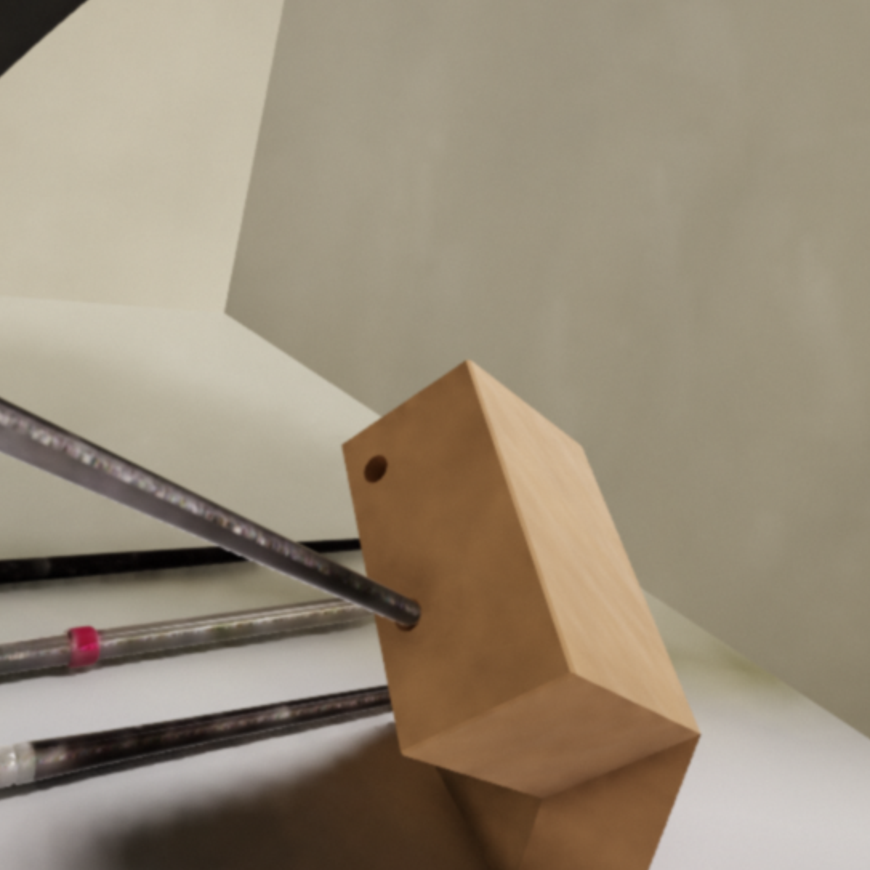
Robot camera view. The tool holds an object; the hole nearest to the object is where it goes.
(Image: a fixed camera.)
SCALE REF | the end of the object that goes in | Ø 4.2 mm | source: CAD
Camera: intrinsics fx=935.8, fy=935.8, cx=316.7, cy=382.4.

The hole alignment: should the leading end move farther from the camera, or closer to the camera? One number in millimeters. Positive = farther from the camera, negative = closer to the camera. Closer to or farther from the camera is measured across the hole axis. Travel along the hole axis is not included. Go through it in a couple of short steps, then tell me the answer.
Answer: Leading end at [415, 615], hole at [407, 614]
Gap along the axis ≈ 6.0 mm
Pushed straight in, it lands at [440, 627]
Its miss has a component of 35.0 px closer to the camera
Scale that way ≈ 5.18 px/mm
Offset = 35.0 / 5.18 = 6.8 mm
=> 6.8
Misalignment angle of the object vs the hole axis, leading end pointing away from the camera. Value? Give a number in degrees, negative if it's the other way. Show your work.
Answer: Leading end at [415, 615]
50 mm back along its center line: [145, 491]
If it were straight, that would be at [140, 489]
The difference has a component of 4.5 px closer to the camera
At about 4.69 px/mm, that's 4.5 / 4.69 = 1.0 mm
Its back end leans asin(1.0 / 50) = 1° that way, so its leading end points farther from the camera
=> 1
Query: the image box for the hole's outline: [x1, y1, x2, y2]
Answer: [394, 598, 421, 631]
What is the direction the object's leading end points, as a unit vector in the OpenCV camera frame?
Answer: [0.66, 0.43, 0.62]
